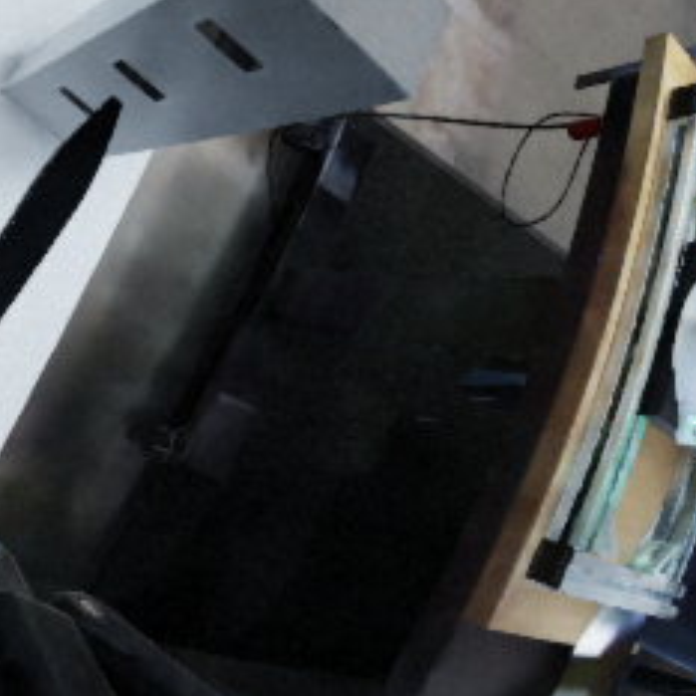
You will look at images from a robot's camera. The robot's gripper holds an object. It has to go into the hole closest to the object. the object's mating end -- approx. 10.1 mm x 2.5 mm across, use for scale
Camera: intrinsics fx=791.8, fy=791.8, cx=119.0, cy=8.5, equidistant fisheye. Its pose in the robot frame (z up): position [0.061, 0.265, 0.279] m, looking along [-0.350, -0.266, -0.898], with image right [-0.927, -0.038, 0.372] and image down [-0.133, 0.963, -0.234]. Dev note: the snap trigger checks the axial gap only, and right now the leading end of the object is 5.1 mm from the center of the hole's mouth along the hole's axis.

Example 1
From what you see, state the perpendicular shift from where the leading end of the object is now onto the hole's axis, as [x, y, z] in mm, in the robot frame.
[0.0, 0.0, 7.3]
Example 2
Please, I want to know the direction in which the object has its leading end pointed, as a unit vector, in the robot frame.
[-0.54, -0.81, -0.21]
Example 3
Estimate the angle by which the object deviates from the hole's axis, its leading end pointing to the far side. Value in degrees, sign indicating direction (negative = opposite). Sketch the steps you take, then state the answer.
If it were straight, the object would be seen about 71° from end-on
It's seen about 59° from end-on
Its back end leans 71 - 59 = 12° to the near side, so its leading end points to the far side
So: 12
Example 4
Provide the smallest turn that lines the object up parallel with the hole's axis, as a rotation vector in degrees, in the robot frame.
[-10, 7, 0]
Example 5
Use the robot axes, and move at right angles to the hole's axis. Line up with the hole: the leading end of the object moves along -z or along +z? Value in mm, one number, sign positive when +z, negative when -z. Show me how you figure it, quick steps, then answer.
Move right ≈ 1.7 mm, along [-0.81, 0.54, 0.23]
Move to the far side ≈ -7.1 mm, along [-0.19, 0.13, -0.97]
z: 1.7 × 0.23 + -7.1 × -0.97 = 7.3 mm
So: 7.3
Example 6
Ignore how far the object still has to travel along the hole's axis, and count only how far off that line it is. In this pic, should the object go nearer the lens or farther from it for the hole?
Nearer
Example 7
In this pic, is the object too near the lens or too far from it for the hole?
Too far
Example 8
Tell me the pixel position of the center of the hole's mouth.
(138, 81)
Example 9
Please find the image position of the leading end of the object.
(116, 100)
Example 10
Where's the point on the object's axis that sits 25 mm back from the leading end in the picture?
(69, 174)
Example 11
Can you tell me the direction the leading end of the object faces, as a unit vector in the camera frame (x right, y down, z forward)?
[0.46, -0.66, 0.59]
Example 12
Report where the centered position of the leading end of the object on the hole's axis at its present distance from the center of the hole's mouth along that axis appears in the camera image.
(127, 96)
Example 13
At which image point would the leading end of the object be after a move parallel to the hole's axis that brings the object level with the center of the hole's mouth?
(127, 85)
